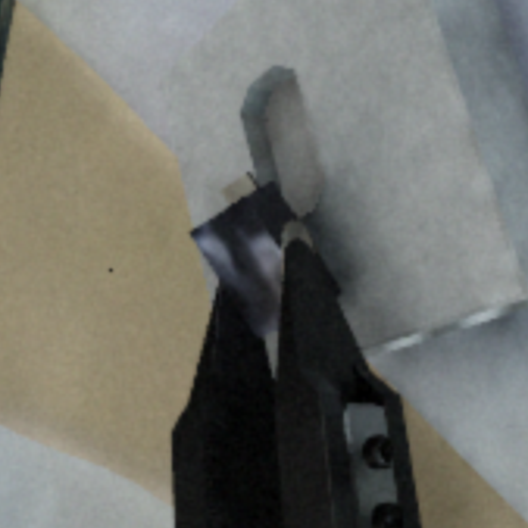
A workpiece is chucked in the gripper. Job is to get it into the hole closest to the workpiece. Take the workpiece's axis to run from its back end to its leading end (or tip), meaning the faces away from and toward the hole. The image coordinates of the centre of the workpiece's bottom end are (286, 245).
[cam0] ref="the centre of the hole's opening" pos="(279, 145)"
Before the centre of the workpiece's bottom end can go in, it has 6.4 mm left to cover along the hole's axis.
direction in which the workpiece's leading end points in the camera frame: [0.50, -0.42, 0.76]
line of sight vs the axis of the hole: 48 degrees
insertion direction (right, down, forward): [0.69, -0.03, 0.72]
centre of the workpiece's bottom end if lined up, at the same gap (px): (258, 142)
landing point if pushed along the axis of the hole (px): (308, 245)

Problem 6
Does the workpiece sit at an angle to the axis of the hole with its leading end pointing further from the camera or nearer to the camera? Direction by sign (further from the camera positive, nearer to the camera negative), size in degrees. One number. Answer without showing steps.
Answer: 13

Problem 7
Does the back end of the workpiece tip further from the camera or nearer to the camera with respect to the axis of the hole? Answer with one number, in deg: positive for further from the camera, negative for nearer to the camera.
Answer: -13

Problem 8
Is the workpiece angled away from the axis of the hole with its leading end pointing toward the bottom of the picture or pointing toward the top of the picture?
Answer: up

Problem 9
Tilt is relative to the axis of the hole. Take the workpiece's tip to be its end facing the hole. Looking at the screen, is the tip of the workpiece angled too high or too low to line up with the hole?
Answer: Too high

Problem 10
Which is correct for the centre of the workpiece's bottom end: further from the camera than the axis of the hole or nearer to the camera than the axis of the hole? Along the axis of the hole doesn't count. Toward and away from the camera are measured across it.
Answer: nearer
